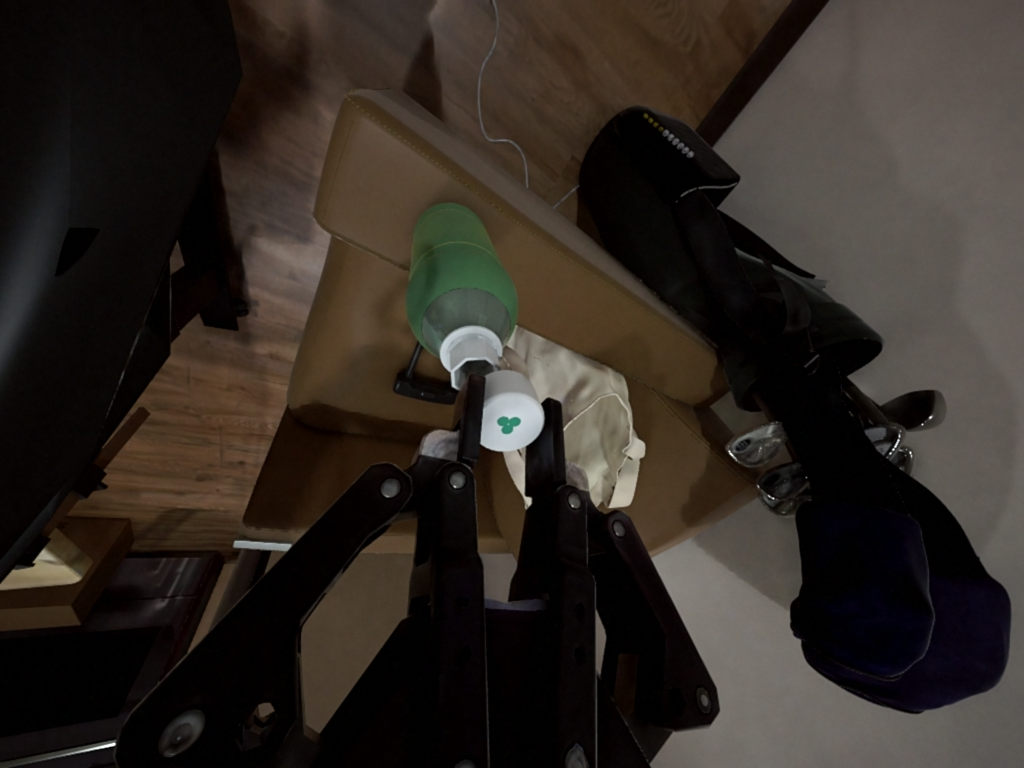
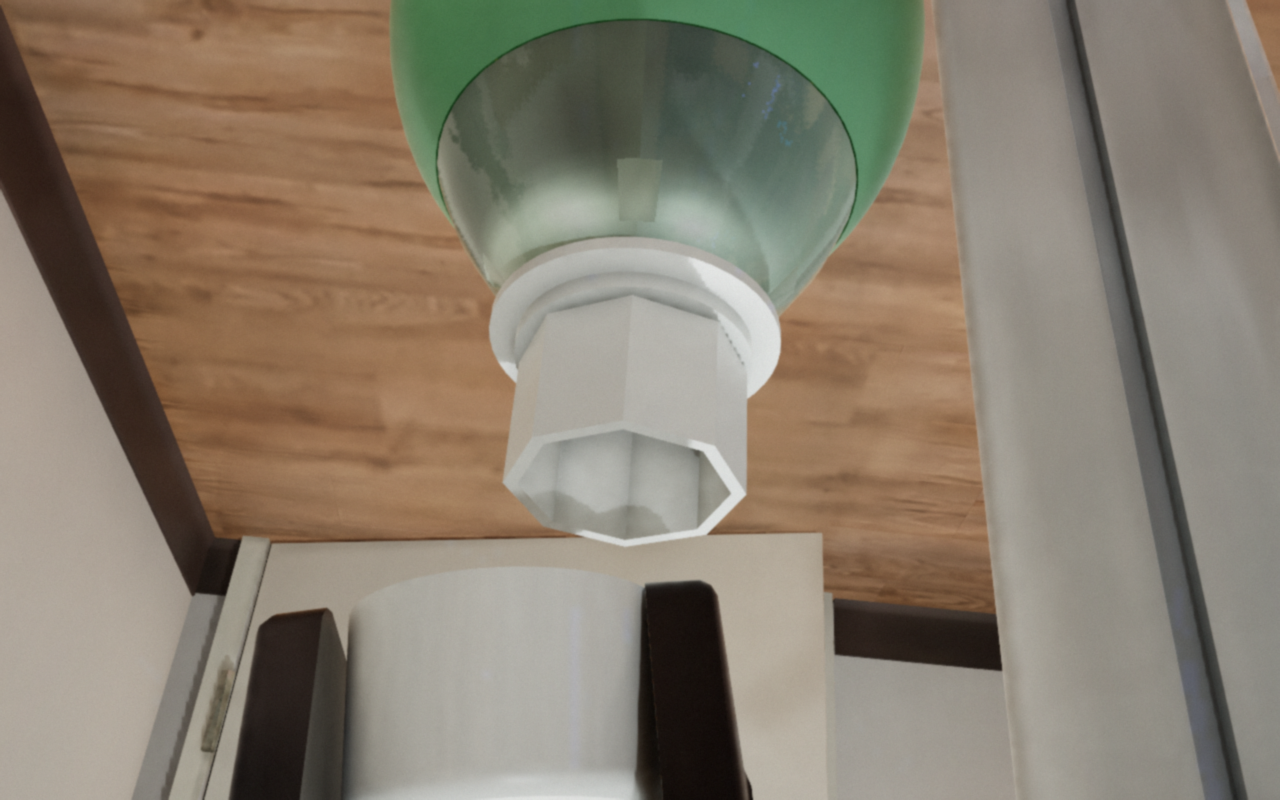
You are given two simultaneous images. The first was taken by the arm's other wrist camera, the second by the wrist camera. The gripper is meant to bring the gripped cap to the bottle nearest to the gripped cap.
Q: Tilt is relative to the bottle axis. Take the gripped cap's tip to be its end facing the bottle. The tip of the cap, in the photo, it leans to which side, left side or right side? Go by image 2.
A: left
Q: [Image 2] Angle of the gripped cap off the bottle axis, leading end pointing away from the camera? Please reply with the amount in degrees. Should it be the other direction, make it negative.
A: -7.5
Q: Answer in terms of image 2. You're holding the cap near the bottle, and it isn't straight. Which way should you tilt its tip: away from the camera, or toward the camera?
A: away
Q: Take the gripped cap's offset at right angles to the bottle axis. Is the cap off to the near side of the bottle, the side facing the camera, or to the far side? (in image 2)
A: far
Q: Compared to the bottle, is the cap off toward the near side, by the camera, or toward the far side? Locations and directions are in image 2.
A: Toward the far side, 3 mm.
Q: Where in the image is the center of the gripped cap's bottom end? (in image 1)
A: (502, 399)
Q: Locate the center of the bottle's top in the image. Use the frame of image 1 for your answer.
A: (476, 377)
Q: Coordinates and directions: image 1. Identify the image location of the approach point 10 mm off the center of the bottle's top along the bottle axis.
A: (478, 391)
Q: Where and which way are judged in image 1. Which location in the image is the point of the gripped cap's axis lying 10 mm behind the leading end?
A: (506, 412)
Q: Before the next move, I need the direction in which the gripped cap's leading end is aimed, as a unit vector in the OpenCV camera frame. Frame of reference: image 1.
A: [-0.16, -0.52, 0.84]
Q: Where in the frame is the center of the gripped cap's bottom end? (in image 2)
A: (507, 618)
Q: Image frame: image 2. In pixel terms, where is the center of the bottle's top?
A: (624, 489)
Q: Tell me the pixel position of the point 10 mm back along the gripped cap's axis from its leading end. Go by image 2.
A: (509, 722)
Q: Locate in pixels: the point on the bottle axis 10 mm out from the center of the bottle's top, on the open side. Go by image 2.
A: (617, 578)
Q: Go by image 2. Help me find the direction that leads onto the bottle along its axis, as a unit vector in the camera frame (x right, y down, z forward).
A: [0.07, -0.82, 0.57]
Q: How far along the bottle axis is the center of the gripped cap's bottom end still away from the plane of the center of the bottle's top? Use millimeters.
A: 14 mm
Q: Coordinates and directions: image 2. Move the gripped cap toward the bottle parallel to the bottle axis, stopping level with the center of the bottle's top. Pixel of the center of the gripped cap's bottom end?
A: (524, 493)
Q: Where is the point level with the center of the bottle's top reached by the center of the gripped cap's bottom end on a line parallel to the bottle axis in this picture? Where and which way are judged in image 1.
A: (497, 378)
